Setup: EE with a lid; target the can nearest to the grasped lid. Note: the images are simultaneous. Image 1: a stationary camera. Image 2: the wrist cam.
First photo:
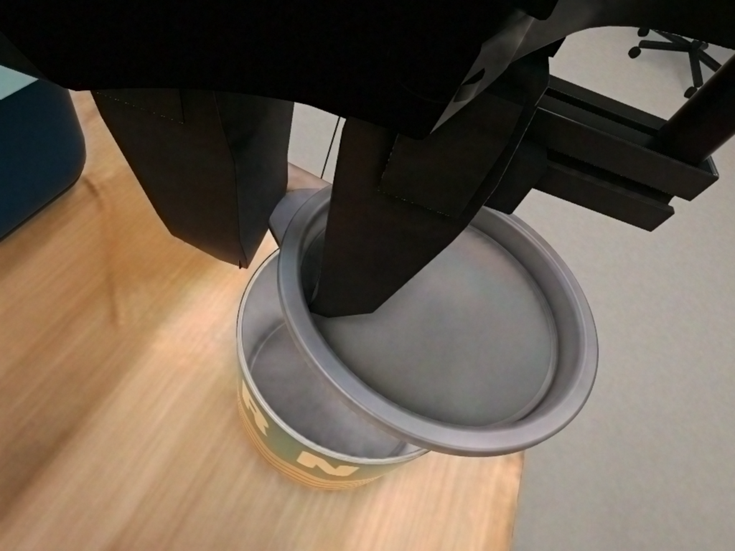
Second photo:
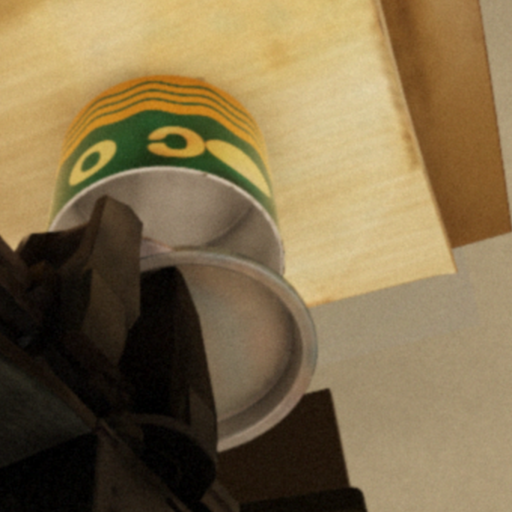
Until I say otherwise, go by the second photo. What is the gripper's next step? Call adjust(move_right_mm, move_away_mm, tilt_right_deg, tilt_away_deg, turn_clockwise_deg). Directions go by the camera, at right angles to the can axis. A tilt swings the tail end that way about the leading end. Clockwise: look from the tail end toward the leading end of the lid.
adjust(-4.1, -8.1, -5, 4, 0)
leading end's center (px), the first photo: (430, 303)
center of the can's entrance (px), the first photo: (369, 326)
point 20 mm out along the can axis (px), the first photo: (392, 286)
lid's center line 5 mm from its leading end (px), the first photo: (439, 290)
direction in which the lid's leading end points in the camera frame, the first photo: [-0.26, 0.61, 0.75]
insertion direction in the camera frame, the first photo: [-0.25, 0.53, 0.81]
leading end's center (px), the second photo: (178, 341)
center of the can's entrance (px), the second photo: (162, 268)
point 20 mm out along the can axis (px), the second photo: (161, 319)
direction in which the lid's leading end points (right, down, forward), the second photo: [-0.03, -0.56, 0.83]
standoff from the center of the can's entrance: 1.9 cm
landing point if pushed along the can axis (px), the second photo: (177, 292)
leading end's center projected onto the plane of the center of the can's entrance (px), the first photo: (402, 339)
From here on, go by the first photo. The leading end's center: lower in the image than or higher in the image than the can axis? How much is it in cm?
lower, 0.3 cm
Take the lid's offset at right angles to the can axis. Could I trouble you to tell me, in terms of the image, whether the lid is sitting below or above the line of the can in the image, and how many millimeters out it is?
Below, 3 mm
